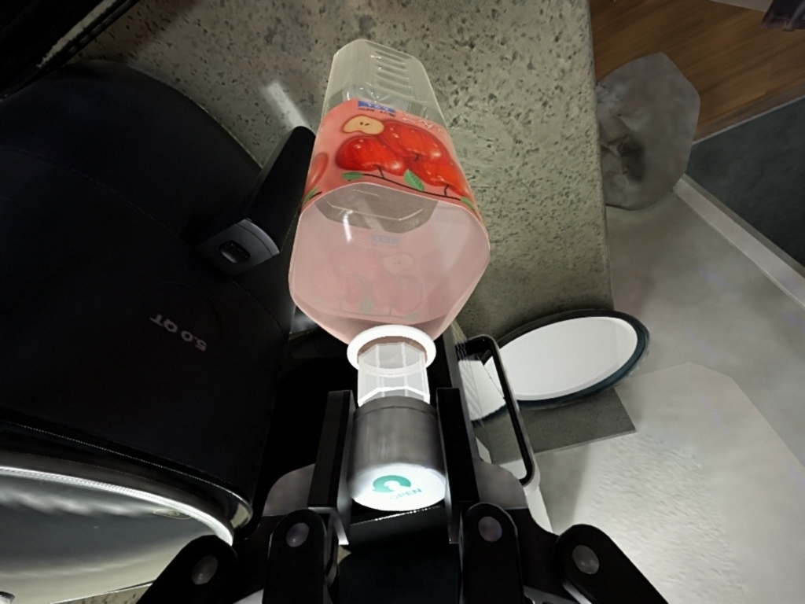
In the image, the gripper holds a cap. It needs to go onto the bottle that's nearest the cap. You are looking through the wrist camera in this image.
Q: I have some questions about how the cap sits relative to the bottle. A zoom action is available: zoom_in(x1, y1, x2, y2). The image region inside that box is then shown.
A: zoom_in(290, 350, 460, 520)
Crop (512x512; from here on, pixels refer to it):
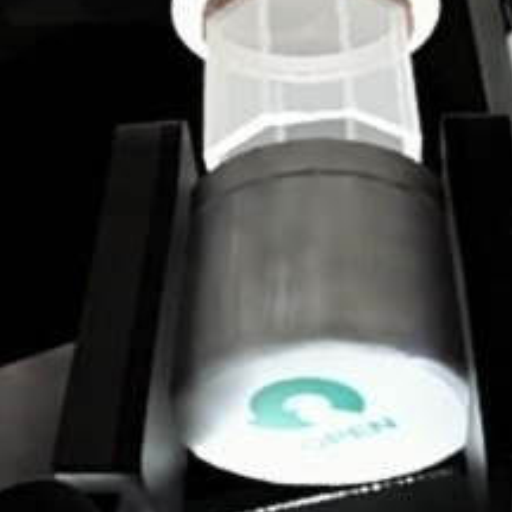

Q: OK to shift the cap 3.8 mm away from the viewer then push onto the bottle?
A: Not yet. That move goes the wrong way. Swing the cap's rear end 3° to the right and 10° away from the viewer, pivoting on its leading end. Move the cap 3.8 mm toward the viewer. Then push it straight on.
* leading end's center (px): (321, 226)
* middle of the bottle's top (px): (315, 167)
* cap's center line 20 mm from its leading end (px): (321, 410)
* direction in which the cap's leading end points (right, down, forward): [-0.01, -0.61, 0.79]
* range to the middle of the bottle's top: 12.6 cm
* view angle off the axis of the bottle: 63°
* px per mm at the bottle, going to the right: 9.0
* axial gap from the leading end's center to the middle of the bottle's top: 5.2 mm
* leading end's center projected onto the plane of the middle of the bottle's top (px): (318, 182)
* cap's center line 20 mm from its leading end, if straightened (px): (334, 423)
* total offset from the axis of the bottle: 3.9 mm
